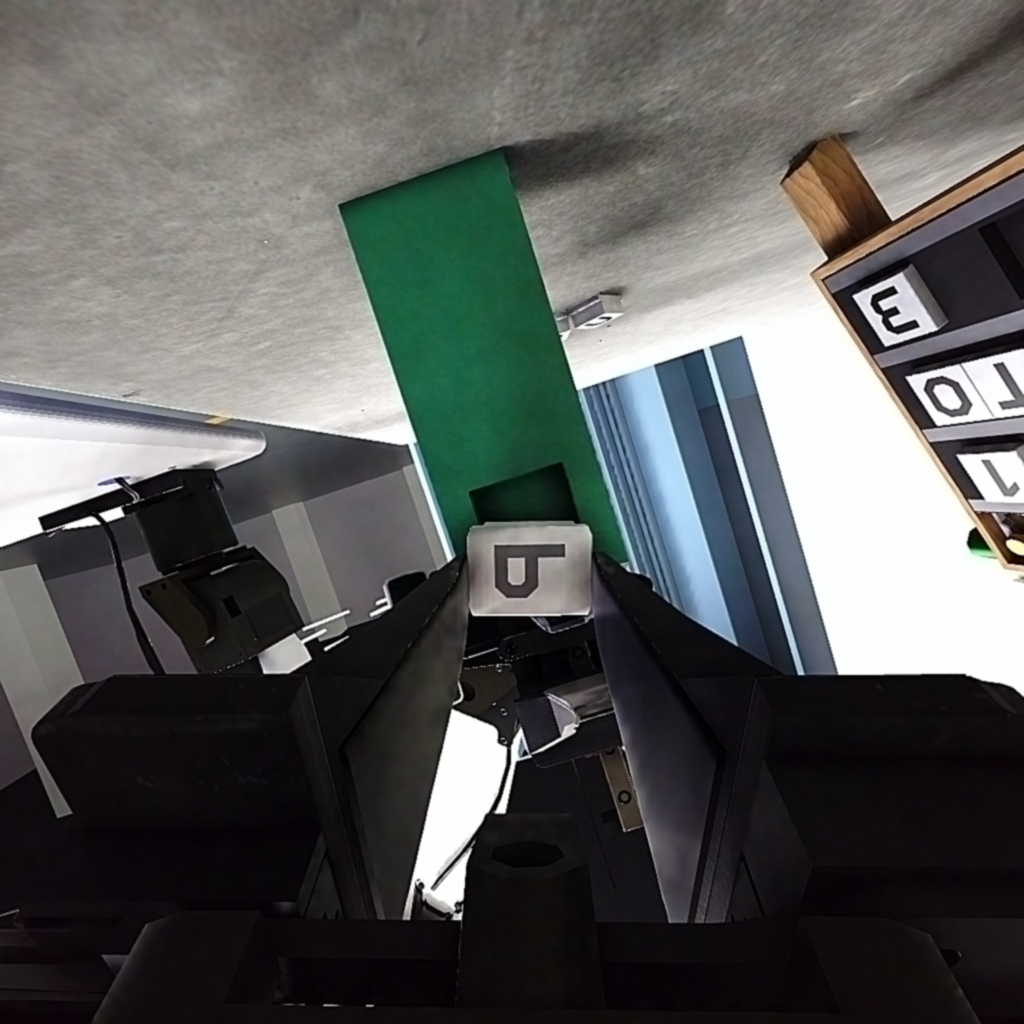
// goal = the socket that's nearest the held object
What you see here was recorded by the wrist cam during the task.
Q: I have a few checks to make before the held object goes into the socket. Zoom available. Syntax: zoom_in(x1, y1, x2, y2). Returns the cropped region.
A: zoom_in(370, 400, 690, 720)
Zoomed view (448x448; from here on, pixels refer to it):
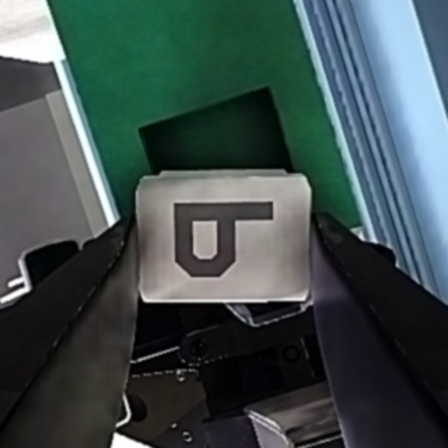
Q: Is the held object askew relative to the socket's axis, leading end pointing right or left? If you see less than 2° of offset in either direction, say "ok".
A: ok
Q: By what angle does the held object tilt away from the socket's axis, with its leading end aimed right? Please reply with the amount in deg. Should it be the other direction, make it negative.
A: 0.5
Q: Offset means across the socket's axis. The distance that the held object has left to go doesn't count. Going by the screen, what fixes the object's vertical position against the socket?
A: Bring it higher
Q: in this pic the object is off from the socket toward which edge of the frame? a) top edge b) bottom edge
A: b
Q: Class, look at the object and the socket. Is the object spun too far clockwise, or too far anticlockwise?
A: clockwise
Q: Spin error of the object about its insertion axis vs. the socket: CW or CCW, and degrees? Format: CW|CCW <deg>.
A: CW 16.9
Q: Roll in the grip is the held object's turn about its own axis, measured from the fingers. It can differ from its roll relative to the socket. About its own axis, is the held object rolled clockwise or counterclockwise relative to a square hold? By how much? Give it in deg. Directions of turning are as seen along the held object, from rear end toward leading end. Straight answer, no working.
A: 0.2° clockwise
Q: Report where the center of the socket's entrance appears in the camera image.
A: (223, 170)
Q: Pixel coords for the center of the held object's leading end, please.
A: (223, 228)
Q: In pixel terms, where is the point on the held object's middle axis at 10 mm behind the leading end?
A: (223, 238)
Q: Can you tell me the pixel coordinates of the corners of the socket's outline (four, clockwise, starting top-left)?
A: (137, 128), (269, 85), (309, 212), (178, 253)
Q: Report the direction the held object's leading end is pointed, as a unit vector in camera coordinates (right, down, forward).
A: [0.03, -0.09, 1.00]
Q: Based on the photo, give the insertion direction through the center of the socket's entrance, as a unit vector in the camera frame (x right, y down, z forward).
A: [0.02, -0.09, 1.00]
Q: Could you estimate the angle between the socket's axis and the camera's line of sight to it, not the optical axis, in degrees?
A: 6.2
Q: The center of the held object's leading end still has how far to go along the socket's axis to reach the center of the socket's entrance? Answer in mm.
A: Hard to tell from nearly end-on: about 0 to 12 mm. A look from the side would settle it.
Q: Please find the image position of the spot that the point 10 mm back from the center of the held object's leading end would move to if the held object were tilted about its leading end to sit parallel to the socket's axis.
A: (224, 238)
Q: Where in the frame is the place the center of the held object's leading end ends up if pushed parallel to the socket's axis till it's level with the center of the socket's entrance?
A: (223, 224)
